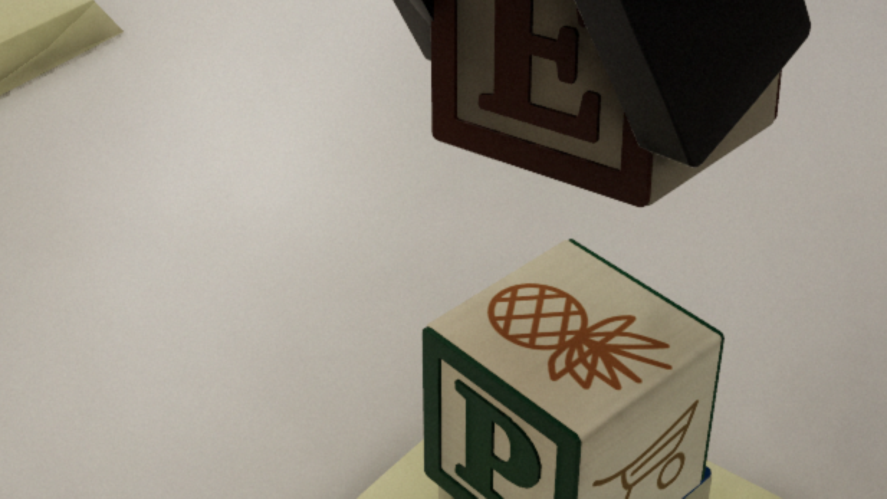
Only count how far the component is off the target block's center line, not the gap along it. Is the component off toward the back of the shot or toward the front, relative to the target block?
Toward the front
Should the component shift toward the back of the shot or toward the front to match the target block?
Toward the back
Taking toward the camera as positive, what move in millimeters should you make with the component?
-6.6 mm
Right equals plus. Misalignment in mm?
2.4 mm
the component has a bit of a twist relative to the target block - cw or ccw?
ccw
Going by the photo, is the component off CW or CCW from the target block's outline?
It's off 9° CCW.
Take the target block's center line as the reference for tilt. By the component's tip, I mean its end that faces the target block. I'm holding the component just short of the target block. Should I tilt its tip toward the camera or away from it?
Away from the camera.
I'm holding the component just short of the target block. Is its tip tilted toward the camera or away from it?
Toward the camera.
